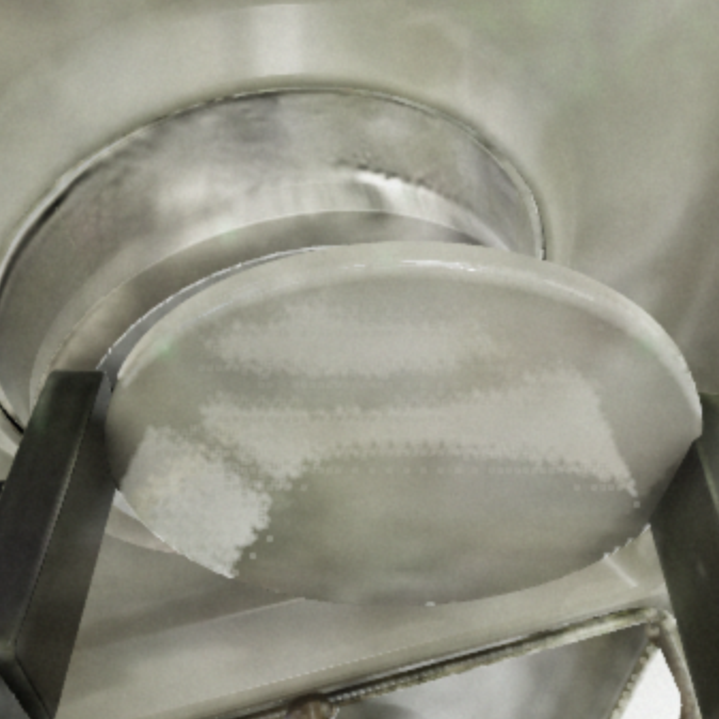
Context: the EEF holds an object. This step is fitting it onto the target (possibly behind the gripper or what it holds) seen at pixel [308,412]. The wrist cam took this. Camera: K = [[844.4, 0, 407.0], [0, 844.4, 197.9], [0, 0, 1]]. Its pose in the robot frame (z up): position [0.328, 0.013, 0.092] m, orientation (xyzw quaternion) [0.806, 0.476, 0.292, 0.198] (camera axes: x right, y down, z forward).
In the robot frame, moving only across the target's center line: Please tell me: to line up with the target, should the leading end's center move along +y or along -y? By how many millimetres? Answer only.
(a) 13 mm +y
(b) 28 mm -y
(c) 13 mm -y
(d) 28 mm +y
c
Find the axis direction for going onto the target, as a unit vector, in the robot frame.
[0.00, 0.00, -1.00]
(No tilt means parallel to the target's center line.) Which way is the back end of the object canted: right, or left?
It's canted left.
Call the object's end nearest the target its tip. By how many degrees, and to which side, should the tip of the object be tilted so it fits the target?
15° to the left
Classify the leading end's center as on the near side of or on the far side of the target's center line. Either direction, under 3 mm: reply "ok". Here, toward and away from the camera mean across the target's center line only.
Near side
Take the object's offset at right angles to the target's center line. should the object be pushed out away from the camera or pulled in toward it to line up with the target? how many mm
pushed out away from the camera, 5 mm
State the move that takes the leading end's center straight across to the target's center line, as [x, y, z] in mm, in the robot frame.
[1.4, -13.2, 0.0]
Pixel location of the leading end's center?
[404, 446]
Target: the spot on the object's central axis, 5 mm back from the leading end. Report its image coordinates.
[405, 477]
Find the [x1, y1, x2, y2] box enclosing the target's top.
[78, 249, 508, 540]
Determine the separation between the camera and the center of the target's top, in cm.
13.8 cm
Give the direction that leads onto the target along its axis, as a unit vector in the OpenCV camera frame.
[-0.28, -0.60, 0.75]
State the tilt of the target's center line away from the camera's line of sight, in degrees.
52°
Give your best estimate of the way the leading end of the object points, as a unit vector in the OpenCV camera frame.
[-0.02, -0.65, 0.76]
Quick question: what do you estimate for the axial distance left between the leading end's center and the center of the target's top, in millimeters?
15 mm
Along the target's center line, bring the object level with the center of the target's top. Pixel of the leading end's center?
[378, 369]
